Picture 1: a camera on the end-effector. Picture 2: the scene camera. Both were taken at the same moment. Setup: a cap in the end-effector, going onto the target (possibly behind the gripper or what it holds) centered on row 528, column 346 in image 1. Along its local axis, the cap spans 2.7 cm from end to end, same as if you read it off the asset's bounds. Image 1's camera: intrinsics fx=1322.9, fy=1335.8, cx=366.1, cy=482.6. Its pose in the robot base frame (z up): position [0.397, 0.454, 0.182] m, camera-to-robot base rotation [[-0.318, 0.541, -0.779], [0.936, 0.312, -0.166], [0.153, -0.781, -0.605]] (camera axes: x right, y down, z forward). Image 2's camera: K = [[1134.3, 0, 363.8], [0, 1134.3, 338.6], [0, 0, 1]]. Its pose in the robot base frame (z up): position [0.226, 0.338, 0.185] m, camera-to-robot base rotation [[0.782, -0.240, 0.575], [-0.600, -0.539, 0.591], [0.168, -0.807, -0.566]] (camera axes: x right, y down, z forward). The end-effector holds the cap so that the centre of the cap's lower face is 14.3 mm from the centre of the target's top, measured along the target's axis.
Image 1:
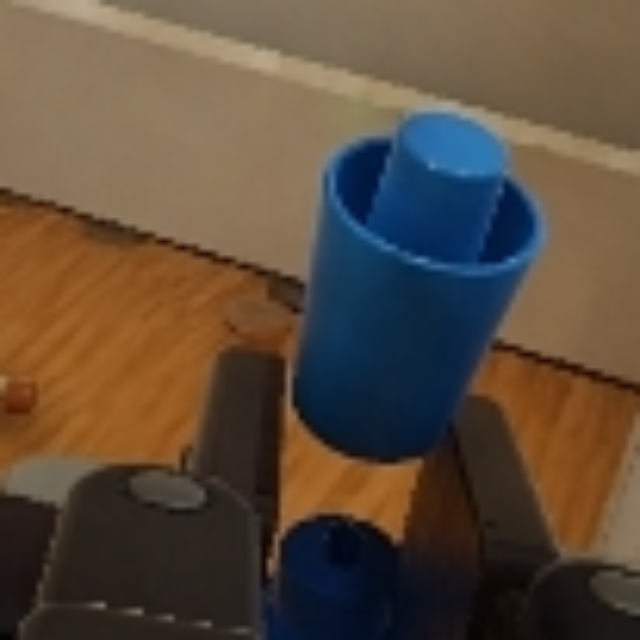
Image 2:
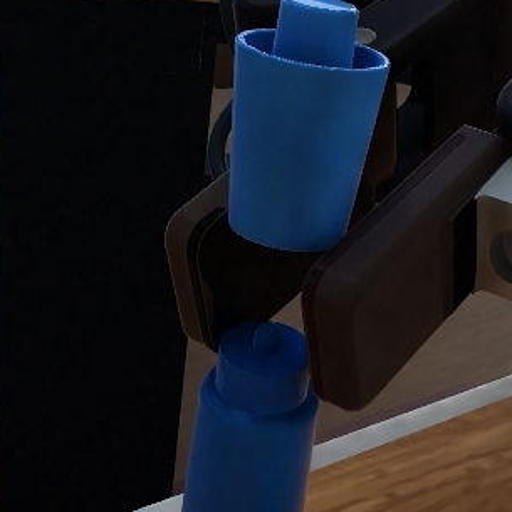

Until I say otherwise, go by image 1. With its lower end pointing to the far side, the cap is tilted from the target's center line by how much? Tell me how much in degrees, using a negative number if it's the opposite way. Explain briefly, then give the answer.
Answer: If it were straight, the cap would be seen about 56° from end-on
It's seen about 49° from end-on
Its rear end leans 56 - 49 = 7° to the near side, so its lower end points to the far side
=> 7

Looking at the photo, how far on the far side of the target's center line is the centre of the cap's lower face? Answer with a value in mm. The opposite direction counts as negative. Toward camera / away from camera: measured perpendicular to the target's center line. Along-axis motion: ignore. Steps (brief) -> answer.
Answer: Image 1: lower end at [368, 407], target at [346, 528]
Image 2: lower end at [286, 229], target at [270, 326]
Let g be the gap along the axis, d the offset away from image 1's camera, and s the offset to the right in image 1
s ≈ 0.0 mm
In image 1 it looks 10.9 mm out along the axis: 0.77 g + 0.63 d = 10.9
In image 2 it looks 12.0 mm out along the axis: 0.82 g - 0.44 d + 0.36 s = 12.0
Solving: g = 14.4 mm, d = -0.4 mm
=> -0.4

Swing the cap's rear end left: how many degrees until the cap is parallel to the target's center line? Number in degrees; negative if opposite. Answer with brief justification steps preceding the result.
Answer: Lower end at [368, 407]
20 mm back along its center line: [428, 222]
If it were straight, that would be at [407, 201]
The difference has a component of 24.4 px right
At about 12.62 px/mm, that's 24.4 / 12.62 = 1.9 mm
Its rear end leans asin(1.9 / 20) = 5° that way, so its lower end points left
=> 5
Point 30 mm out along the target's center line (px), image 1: [398, 247]
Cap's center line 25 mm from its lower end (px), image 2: [317, 23]
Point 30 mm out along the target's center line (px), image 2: [302, 111]
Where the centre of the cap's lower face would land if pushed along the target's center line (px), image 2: [272, 324]
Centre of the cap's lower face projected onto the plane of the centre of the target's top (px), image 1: [345, 530]

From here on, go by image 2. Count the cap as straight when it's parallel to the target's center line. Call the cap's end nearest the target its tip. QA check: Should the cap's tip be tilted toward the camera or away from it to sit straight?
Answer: The tip should be tilted 9° away from the camera.

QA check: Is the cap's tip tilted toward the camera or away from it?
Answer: The tip is tilted 9° toward the camera.

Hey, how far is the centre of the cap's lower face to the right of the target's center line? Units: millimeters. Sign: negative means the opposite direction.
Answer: 0.2
